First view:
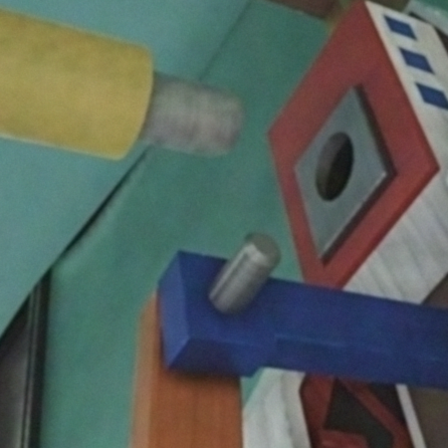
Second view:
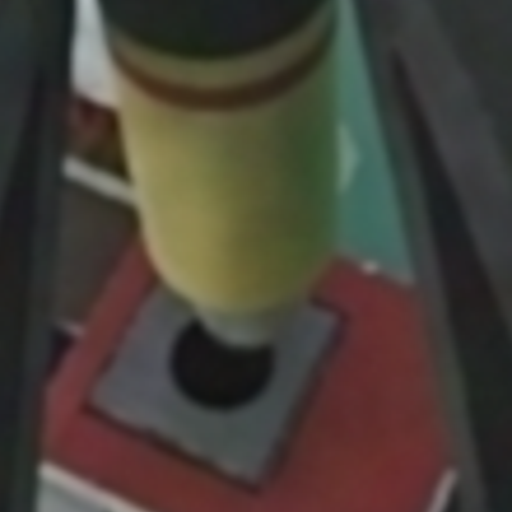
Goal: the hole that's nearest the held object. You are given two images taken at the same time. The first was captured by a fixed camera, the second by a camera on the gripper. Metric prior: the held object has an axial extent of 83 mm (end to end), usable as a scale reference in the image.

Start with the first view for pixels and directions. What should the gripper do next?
Shift the held object 2.6 mm down in the image and 4.7 mm toward the camera. Then slide it straight in.
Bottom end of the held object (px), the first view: (230, 125)
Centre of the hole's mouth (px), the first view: (334, 166)
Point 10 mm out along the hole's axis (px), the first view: (292, 155)
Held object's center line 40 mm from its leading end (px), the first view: (30, 78)
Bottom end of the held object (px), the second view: (253, 302)
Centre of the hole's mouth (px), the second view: (222, 359)
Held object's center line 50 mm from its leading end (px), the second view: (227, 82)
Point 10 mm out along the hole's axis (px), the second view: (218, 331)
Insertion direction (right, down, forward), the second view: [0.00, 0.57, 0.82]
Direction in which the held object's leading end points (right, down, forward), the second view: [0.01, 0.59, 0.81]
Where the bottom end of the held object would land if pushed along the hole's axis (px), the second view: (260, 370)
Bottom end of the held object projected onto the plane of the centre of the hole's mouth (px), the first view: (326, 151)
